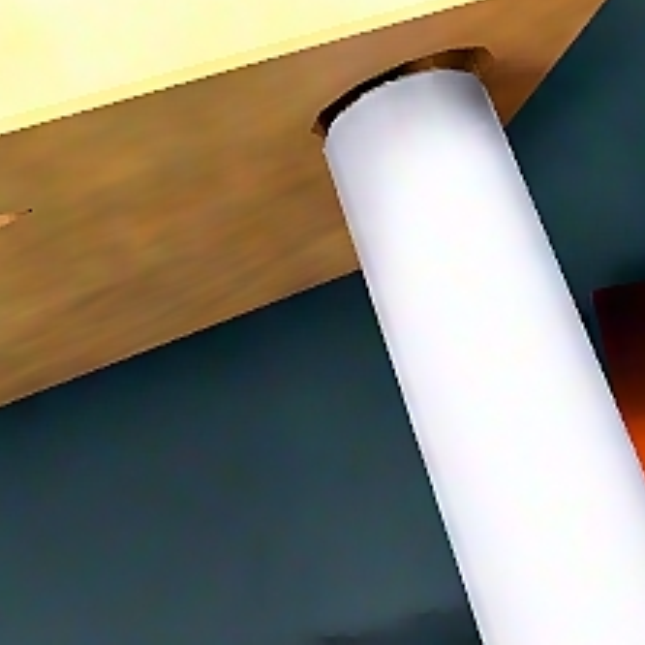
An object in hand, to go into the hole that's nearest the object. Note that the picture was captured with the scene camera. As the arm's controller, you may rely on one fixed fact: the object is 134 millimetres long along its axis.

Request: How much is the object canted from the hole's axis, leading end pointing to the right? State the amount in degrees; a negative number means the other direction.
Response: 1
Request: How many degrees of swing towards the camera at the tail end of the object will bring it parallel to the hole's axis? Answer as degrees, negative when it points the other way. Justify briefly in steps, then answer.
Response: If it were straight, the object would be seen about 74° from end-on
It's seen about 65° from end-on
Its tail end leans 74 - 65 = 9° nearer to the camera, so its leading end points further from the camera
Answer: -9
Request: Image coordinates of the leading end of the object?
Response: [403, 109]
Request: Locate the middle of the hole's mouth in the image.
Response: [404, 93]
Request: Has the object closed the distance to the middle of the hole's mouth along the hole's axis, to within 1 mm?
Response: yes
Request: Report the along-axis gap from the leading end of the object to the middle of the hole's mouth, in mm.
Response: 1.0 mm
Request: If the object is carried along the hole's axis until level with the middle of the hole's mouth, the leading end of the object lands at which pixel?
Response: [397, 94]
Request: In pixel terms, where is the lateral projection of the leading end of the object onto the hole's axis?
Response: [410, 108]
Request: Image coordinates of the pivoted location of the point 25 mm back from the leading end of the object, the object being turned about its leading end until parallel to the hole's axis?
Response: [574, 549]
